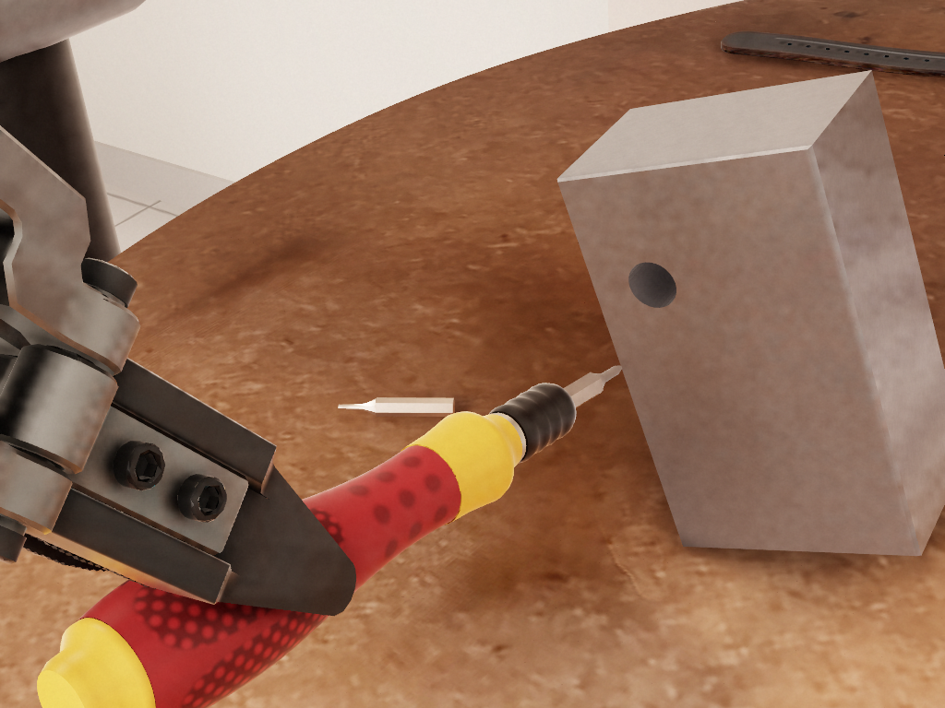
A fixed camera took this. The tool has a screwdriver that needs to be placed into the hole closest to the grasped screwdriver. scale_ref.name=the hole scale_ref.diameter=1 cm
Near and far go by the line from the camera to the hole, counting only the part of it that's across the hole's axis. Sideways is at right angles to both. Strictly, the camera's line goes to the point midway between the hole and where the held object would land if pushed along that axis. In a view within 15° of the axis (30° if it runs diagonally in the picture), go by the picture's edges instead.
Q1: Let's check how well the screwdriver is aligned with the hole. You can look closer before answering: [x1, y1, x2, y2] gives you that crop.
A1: [490, 200, 780, 490]
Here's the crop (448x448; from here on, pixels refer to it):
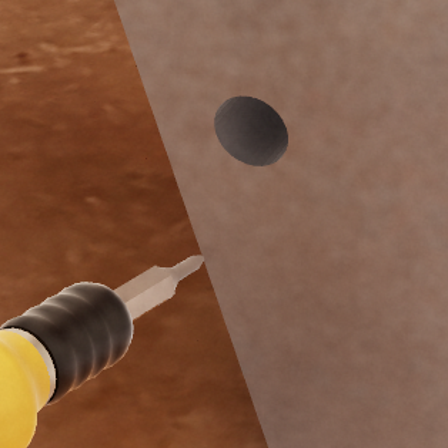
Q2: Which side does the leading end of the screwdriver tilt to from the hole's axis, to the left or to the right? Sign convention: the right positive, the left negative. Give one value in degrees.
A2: 13
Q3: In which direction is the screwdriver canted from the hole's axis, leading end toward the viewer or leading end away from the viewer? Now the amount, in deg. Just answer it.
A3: 3° away
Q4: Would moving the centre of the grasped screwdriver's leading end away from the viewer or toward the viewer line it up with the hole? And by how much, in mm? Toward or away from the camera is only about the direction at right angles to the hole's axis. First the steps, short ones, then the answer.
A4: Leading end at (202, 257), hole at (250, 131)
Gap along the axis ≈ 20.7 mm
Pushed straight in, it lands at (272, 171)
Its miss has a component of 18.1 px away from the viewer
Scale that way ≈ 6.29 px/mm
Offset = 18.1 / 6.29 = 2.9 mm
Answer: 2.9 mm toward
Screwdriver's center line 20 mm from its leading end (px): (103, 317)
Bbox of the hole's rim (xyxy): [214, 95, 288, 166]
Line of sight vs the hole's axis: 39°
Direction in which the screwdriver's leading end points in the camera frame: [0.62, -0.33, 0.71]
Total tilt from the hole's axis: 13°
